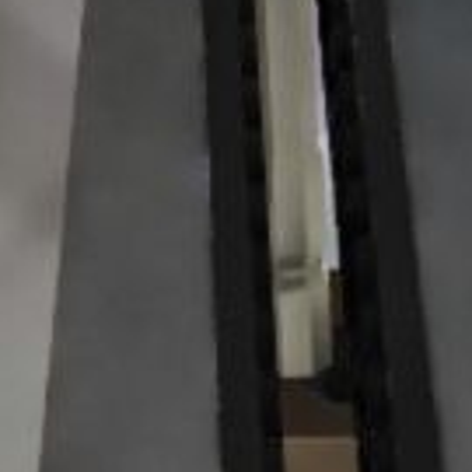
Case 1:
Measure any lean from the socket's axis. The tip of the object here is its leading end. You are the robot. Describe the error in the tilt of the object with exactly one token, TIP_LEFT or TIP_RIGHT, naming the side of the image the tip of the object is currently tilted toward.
TIP_RIGHT
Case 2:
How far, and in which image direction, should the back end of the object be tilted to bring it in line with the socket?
6° to the right
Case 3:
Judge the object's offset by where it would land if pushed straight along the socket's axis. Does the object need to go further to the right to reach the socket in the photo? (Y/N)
Y
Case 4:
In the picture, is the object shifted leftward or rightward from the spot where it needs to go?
It's shifted leftward.
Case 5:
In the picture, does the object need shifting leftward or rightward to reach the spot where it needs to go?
It needs shifting rightward.
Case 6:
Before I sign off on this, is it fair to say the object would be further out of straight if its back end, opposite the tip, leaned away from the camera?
Yes
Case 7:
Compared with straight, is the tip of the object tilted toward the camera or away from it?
The tip is tilted 14° toward the camera.
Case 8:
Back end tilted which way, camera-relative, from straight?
Away from the camera.
